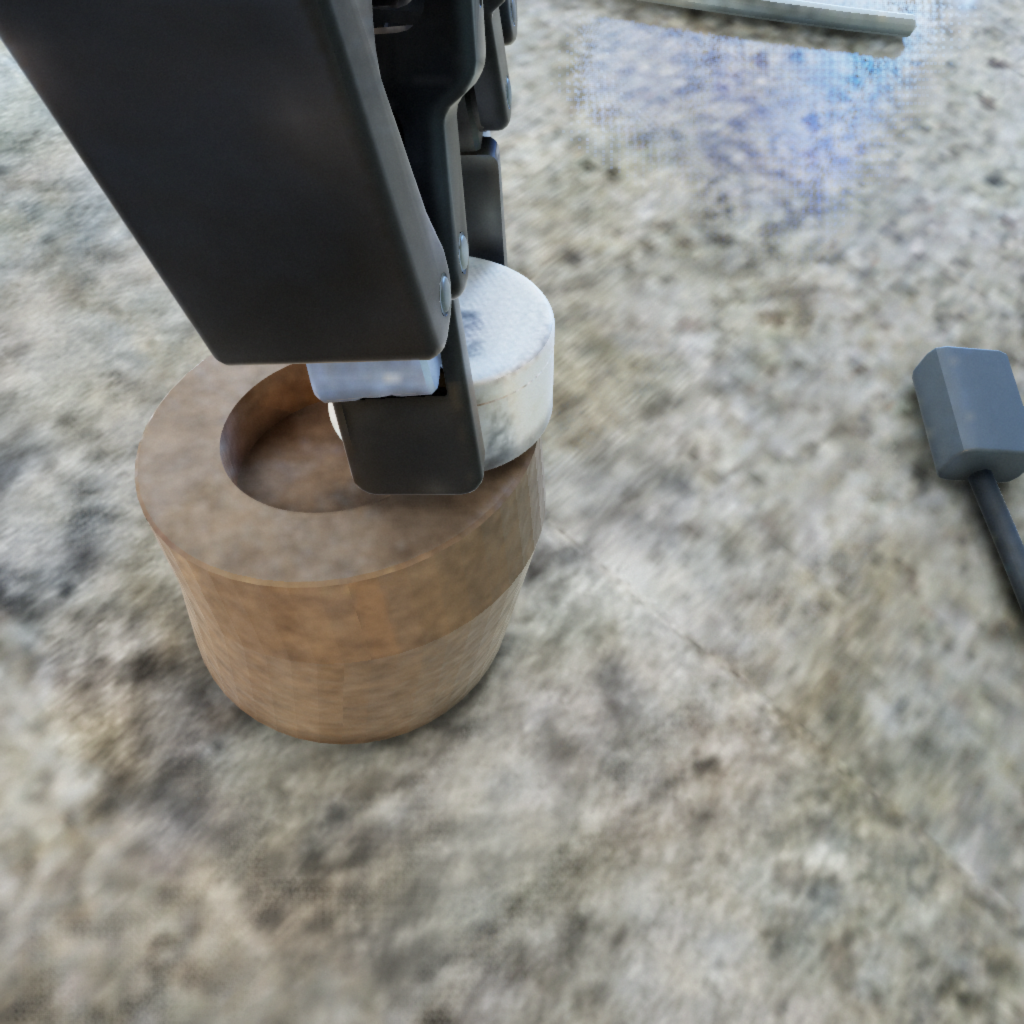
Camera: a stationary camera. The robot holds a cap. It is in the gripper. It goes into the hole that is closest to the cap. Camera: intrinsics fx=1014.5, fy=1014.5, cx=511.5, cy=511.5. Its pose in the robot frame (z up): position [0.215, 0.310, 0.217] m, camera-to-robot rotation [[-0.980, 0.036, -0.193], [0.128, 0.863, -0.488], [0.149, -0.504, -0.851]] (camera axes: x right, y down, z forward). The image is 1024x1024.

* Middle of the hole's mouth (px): [337, 425]
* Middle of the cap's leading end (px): [441, 400]
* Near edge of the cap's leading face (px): [462, 477]
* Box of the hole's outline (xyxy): [219, 350, 454, 512]
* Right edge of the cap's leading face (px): [549, 387]
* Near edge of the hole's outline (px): [351, 508]
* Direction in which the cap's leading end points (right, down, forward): [-0.03, 0.69, 0.72]
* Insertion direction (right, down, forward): [0.08, 0.67, 0.74]
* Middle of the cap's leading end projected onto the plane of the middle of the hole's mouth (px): [442, 411]
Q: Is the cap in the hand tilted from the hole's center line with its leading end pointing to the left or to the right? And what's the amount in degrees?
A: 6° left
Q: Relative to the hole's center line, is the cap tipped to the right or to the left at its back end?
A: Right
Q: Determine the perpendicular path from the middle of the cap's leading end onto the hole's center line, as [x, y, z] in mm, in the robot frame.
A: [19.3, 0.0, -3.9]
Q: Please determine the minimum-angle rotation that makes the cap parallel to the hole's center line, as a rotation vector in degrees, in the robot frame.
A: [-1, 6, 2]
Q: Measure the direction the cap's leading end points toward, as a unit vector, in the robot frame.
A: [-0.09, 0.24, -0.97]
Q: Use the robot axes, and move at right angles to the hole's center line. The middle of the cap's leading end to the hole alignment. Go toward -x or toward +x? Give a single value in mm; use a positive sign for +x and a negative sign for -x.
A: 19.3
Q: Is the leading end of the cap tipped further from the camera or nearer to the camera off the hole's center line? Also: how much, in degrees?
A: 0°
